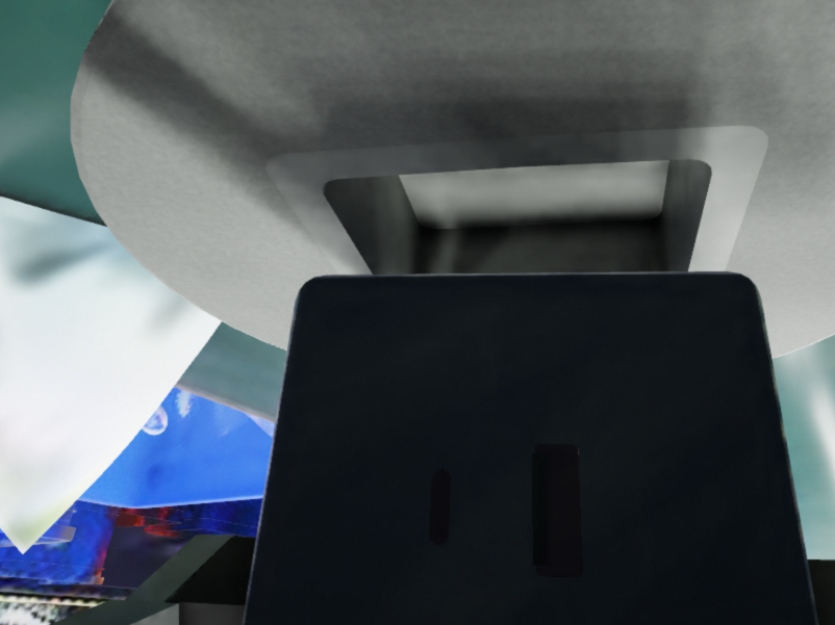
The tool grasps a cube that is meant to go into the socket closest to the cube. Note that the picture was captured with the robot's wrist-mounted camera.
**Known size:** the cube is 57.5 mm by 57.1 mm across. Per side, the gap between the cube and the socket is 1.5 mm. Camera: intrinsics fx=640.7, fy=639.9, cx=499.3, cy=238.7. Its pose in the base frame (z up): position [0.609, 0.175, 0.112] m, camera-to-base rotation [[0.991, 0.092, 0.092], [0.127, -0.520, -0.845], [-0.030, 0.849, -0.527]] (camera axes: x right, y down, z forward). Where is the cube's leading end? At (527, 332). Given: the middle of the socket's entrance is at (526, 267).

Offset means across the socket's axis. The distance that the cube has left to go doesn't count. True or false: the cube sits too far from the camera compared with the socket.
False
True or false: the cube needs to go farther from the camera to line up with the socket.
True
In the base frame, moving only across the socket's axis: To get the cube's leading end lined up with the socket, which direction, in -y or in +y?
-y
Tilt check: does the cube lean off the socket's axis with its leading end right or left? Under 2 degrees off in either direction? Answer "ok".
ok
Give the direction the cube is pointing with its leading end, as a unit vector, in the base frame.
[-0.03, 0.10, -0.99]
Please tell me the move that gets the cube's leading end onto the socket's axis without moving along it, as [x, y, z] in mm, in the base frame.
[1.3, -9.6, 0.0]
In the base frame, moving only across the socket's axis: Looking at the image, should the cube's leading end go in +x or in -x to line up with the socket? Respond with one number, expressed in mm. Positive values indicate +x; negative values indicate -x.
1.3
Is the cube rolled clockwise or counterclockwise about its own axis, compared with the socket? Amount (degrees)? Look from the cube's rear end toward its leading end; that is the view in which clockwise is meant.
Clockwise, 4 degrees
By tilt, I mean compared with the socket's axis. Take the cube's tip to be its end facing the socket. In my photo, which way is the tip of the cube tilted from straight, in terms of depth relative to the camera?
Toward the camera
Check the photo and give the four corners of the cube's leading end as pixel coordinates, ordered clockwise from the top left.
(305, 265), (749, 261), (668, 374), (394, 374)
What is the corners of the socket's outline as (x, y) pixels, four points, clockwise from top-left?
(313, 178), (716, 156), (673, 329), (410, 335)
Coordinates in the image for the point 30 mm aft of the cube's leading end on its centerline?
(528, 537)
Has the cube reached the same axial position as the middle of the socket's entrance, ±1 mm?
No
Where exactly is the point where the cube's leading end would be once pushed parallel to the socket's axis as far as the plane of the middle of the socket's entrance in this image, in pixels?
(527, 240)
